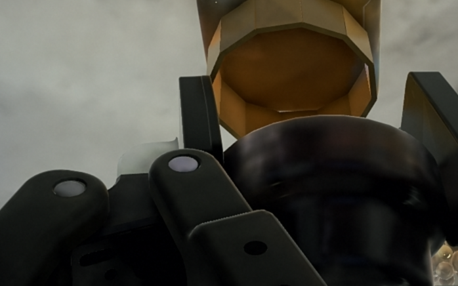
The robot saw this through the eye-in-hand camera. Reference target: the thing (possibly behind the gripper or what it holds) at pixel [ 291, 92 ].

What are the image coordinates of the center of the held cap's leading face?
(320, 178)
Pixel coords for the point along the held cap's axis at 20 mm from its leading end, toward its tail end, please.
(329, 265)
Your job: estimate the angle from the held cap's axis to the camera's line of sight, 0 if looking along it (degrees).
53 deg
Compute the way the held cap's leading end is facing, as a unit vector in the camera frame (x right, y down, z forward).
[0.03, -0.71, 0.70]
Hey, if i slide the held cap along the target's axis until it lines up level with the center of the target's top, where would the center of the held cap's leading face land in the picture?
(312, 102)
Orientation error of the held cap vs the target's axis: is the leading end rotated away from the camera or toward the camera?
toward
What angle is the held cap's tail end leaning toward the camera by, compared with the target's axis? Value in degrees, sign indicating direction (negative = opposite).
-7
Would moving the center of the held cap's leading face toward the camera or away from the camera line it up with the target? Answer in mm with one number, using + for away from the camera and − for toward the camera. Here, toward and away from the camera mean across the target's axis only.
-3.5
